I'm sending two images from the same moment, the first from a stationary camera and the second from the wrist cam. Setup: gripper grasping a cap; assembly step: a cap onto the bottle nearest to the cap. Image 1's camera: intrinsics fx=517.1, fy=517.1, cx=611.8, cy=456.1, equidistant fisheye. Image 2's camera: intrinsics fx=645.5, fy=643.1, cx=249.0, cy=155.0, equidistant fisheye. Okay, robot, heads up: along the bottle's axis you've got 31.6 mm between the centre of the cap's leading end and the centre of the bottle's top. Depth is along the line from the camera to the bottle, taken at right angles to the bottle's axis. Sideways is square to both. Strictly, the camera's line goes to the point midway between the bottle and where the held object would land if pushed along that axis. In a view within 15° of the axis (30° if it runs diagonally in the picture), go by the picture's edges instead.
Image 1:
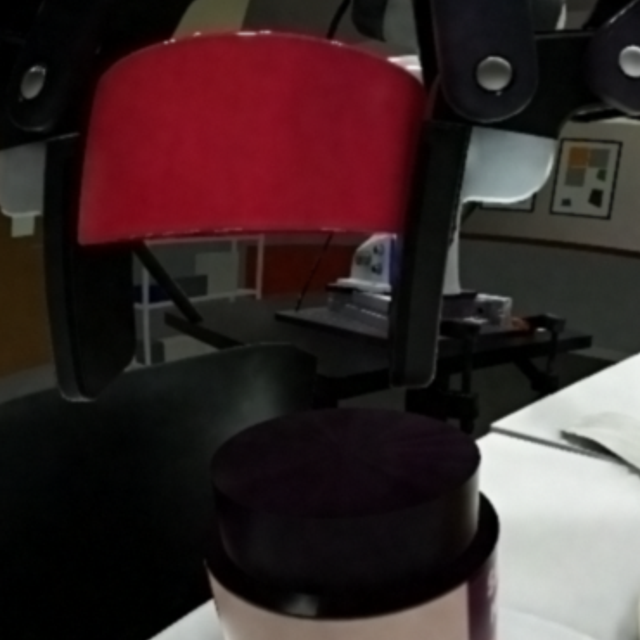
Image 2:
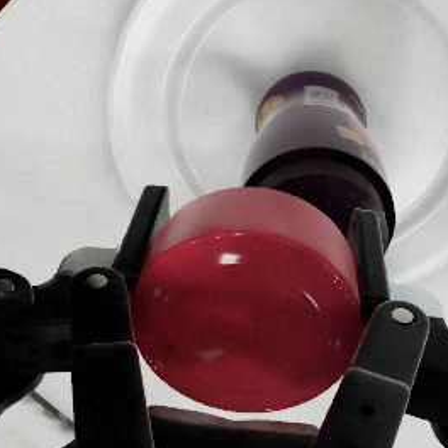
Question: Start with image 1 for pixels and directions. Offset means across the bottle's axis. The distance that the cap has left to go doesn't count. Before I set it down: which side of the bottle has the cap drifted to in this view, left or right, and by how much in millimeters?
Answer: Left, 15.9 millimeters
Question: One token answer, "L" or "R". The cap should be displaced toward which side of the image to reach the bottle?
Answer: R
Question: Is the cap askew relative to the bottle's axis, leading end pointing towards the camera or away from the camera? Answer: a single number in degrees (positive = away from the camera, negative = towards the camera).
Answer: 0
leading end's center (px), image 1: (242,232)
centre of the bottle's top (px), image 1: (344,449)
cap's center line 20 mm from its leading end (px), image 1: (260,97)
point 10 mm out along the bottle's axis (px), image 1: (343,384)
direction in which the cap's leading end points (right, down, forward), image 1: [-0.16, 0.92, 0.36]
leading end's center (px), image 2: (251,279)
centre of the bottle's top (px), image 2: (315,241)
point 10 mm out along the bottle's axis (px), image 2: (316,258)
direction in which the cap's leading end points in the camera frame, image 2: [0.07, -0.37, 0.92]
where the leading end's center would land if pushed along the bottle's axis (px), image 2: (259,219)
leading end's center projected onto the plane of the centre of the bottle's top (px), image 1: (245,441)
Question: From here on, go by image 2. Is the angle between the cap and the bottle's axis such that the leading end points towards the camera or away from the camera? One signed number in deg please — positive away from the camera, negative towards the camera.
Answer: 0
